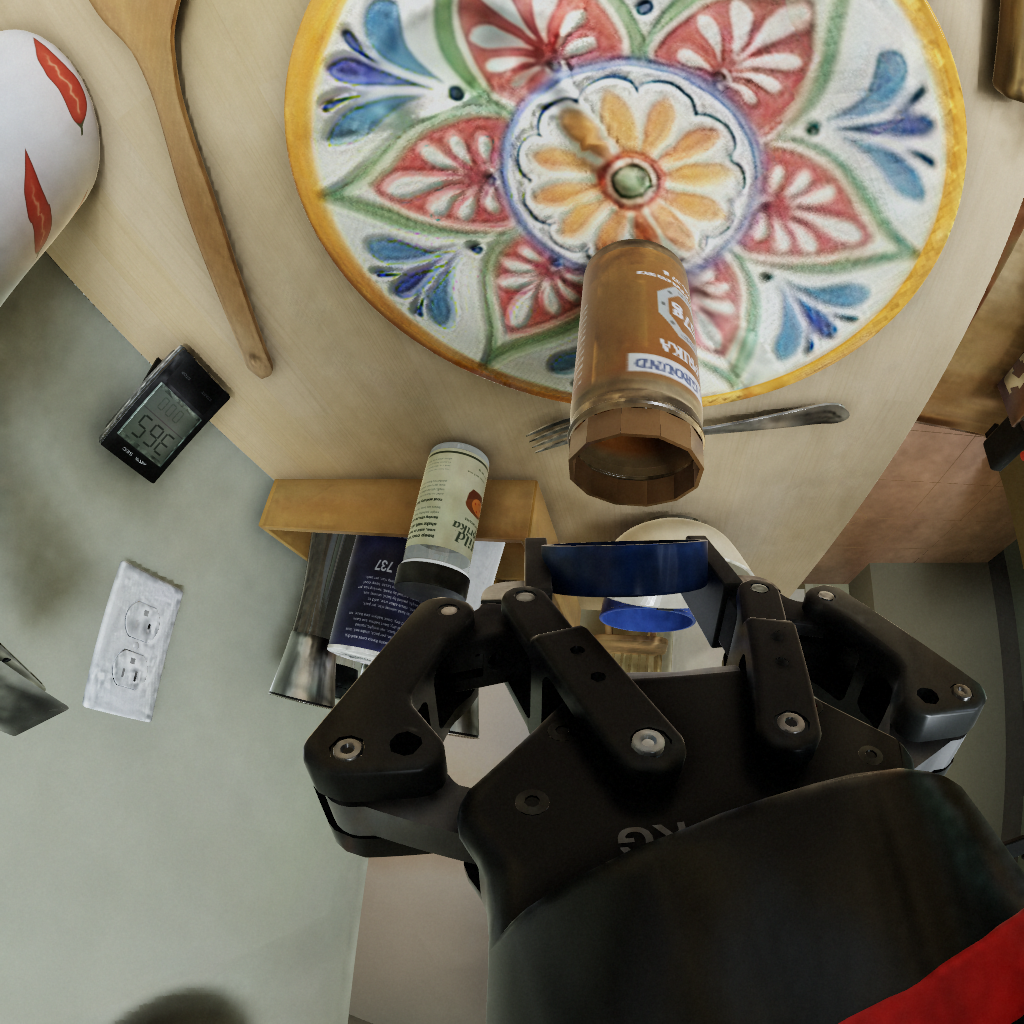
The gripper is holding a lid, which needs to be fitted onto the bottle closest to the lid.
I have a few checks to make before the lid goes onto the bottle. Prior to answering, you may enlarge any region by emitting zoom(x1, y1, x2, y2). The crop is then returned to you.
zoom(480, 380, 750, 650)
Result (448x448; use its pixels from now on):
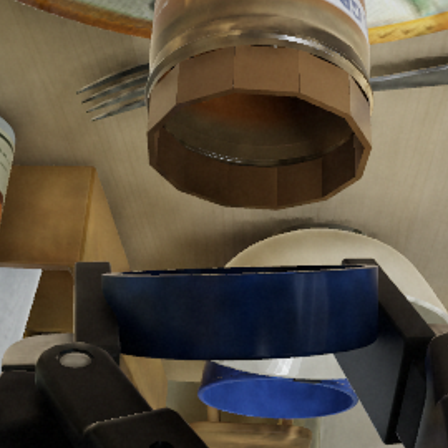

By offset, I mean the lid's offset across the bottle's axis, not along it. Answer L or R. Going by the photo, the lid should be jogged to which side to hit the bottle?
R

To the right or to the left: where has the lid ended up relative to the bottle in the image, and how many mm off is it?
To the left, 2 mm

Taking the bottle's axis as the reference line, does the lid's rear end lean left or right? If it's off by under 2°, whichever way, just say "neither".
right

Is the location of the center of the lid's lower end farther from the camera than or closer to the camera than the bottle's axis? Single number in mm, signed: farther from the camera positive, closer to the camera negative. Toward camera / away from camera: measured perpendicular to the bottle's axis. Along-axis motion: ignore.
0

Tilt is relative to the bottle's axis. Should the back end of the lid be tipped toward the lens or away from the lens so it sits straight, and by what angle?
Toward the lens, 24.9°

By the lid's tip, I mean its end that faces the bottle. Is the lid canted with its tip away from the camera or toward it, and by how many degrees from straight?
Tip toward the camera, 24.9°

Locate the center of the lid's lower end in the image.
(239, 269)

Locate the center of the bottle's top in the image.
(257, 157)

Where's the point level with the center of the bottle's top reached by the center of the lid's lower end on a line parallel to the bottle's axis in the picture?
(245, 157)
